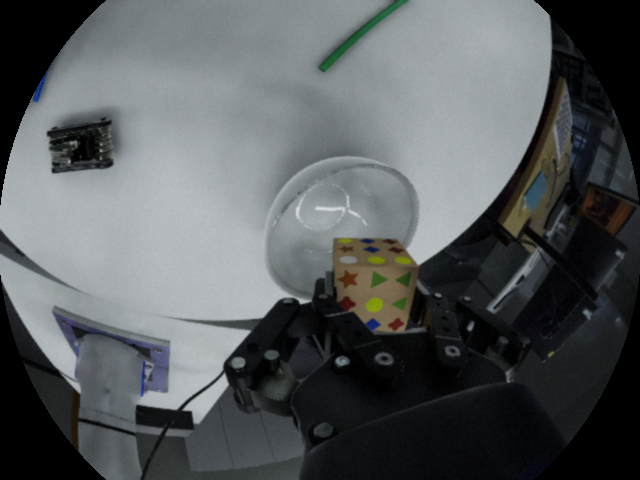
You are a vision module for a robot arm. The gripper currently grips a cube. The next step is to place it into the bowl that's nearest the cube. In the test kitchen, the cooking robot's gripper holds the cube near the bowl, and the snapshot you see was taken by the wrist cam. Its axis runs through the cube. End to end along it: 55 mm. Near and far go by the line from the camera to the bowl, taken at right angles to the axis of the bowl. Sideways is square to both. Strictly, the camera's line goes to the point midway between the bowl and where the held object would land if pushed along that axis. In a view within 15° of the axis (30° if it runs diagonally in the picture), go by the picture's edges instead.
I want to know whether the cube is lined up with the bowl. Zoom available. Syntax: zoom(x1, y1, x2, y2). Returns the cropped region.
zoom(220, 120, 450, 350)
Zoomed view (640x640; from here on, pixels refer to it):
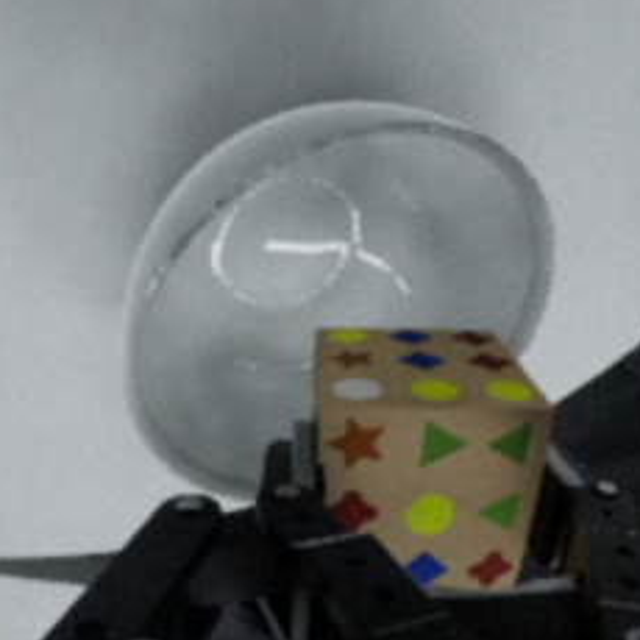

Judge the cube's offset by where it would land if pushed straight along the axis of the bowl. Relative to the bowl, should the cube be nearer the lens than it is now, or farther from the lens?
Nearer

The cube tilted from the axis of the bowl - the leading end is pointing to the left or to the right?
right

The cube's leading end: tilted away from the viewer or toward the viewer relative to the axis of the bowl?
away

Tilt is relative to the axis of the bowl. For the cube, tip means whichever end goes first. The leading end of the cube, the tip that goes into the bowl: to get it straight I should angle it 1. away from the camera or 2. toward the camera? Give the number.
2
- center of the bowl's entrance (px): (364, 351)
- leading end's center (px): (397, 409)
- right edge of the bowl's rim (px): (541, 222)
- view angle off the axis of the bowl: 49 deg
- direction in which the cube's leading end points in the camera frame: [0.04, -0.32, 0.95]
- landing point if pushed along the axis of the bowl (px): (369, 369)
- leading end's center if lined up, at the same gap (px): (393, 391)
